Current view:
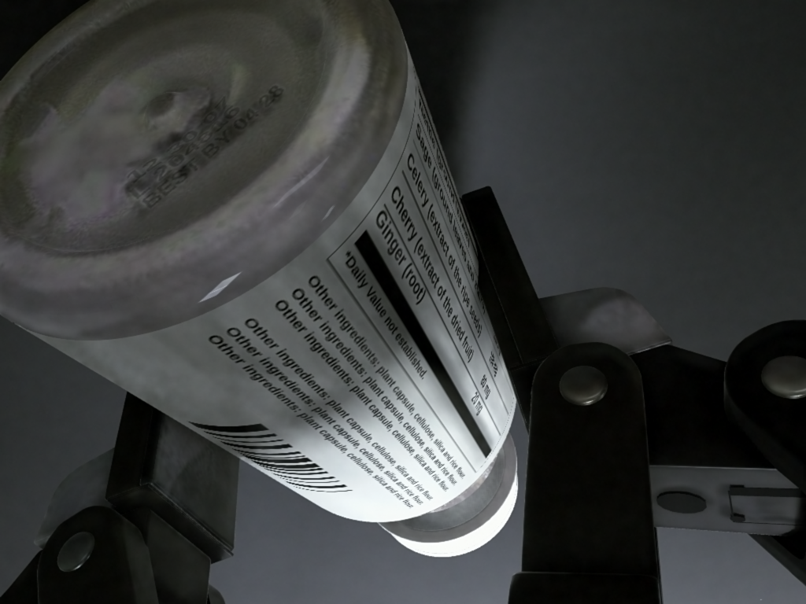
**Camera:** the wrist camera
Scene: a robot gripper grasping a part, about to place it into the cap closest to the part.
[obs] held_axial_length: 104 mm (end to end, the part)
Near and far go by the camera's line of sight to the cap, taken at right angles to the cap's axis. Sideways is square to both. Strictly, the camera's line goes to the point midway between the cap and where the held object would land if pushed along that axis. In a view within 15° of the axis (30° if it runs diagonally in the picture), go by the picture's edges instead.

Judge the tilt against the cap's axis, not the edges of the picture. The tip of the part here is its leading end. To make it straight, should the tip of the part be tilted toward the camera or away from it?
The tip should be tilted 9.8° toward the camera.
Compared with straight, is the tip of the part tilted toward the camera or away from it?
The tip is tilted 9.8° away from the camera.
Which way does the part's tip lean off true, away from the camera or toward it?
Away
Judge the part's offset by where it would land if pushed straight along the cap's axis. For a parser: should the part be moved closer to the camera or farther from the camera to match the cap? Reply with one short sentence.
It should be moved farther from the camera.
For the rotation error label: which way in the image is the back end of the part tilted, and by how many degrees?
Left, 5.4°
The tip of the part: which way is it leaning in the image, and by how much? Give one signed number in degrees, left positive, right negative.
-5.4°
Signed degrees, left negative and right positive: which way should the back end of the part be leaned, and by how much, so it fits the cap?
+5.4°
